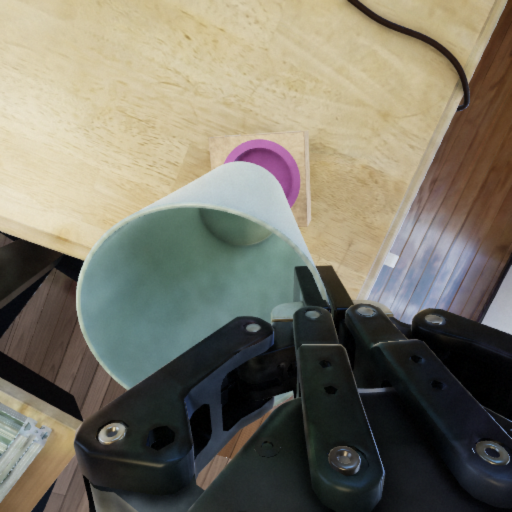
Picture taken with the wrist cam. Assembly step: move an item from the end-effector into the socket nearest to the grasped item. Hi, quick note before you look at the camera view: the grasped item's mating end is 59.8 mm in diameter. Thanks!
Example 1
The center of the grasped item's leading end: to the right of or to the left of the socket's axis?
right

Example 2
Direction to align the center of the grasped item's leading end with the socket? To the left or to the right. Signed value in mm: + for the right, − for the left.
-24.4

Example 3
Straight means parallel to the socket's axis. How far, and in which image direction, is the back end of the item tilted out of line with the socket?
9° to the right

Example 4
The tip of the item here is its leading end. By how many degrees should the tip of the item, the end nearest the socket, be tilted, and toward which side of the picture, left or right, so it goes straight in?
9° to the right

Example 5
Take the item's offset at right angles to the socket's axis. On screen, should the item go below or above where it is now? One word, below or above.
below

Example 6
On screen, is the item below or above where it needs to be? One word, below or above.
above

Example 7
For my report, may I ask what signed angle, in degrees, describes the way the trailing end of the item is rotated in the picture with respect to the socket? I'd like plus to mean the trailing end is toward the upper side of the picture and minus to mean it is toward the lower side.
-7°

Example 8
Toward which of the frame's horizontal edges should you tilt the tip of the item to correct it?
Toward the bottom edge

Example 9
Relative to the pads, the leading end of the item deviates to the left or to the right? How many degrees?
8 degrees right
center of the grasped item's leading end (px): [241, 205]
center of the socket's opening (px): [259, 181]
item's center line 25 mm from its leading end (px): [236, 219]
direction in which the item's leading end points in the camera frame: [0.08, -0.43, 0.90]

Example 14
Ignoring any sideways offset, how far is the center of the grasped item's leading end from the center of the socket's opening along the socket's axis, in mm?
Can't tell exactly from this far: about 139 to 183 mm. A closer look would help.
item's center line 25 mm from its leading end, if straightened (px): [229, 214]
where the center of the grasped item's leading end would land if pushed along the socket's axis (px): [284, 173]
